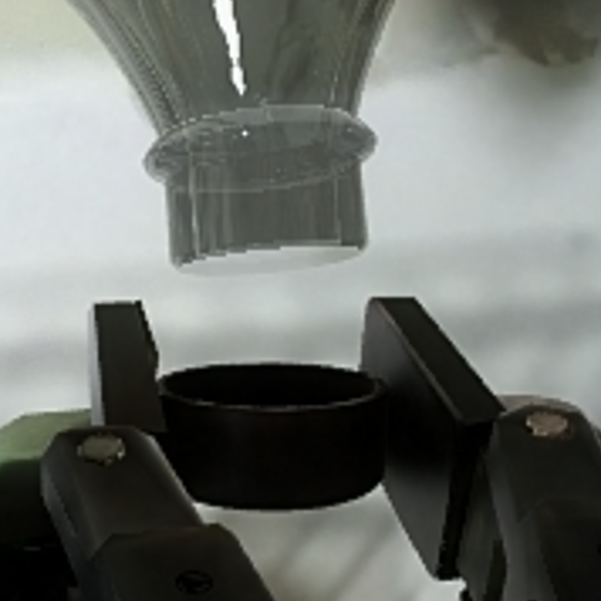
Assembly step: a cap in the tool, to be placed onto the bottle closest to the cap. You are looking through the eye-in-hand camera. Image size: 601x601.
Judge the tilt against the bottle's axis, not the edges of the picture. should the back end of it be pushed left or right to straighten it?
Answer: right
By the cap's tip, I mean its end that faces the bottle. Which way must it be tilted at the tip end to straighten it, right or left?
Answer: left
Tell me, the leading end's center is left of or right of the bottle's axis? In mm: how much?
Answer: left, 0.9 mm
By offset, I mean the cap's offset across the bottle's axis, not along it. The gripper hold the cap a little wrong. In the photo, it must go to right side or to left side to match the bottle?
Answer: Right side
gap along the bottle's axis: 14.5 mm
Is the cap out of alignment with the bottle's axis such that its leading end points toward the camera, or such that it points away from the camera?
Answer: toward
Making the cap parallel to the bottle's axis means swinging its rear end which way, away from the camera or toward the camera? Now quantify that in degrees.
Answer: toward, 14°
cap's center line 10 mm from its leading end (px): (268, 459)
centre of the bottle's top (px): (269, 263)
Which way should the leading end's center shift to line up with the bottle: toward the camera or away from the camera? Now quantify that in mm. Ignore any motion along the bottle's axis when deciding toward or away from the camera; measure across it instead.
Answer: Hard to tell from this view: somewhere between 13.0 mm toward and 0.0 mm. A closer look or another angle would help.
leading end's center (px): (270, 383)
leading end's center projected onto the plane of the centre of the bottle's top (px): (262, 270)
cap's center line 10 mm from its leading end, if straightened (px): (275, 462)
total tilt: 15°
